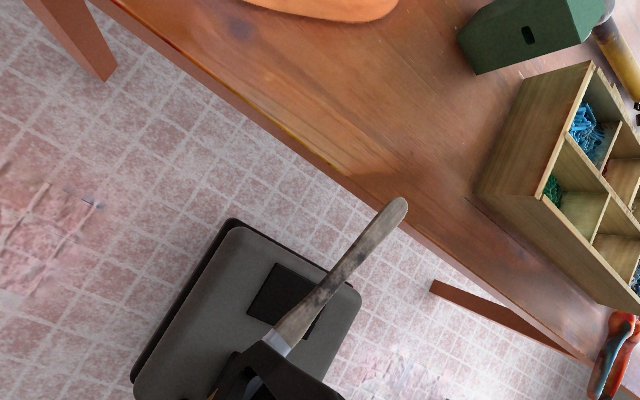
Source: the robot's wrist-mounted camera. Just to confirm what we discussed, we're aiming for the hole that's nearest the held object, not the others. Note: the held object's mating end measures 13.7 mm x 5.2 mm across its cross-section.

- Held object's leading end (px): [403, 201]
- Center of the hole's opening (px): [528, 35]
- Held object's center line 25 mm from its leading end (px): [380, 227]
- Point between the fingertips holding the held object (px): [259, 362]
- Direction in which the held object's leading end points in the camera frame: [0.66, -0.60, 0.46]
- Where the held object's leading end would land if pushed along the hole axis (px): [538, 31]
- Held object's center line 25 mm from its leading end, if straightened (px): [379, 232]
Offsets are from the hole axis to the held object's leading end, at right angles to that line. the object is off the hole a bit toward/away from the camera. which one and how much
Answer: toward, 6.4 mm
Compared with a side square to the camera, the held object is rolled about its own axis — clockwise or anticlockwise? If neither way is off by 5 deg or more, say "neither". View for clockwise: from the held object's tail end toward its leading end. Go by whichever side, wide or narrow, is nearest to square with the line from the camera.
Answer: Clockwise
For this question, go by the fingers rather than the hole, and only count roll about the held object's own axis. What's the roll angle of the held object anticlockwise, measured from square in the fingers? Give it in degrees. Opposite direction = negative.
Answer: 4
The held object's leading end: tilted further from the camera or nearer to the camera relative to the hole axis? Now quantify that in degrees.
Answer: 14 deg further
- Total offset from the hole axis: 7.6 mm
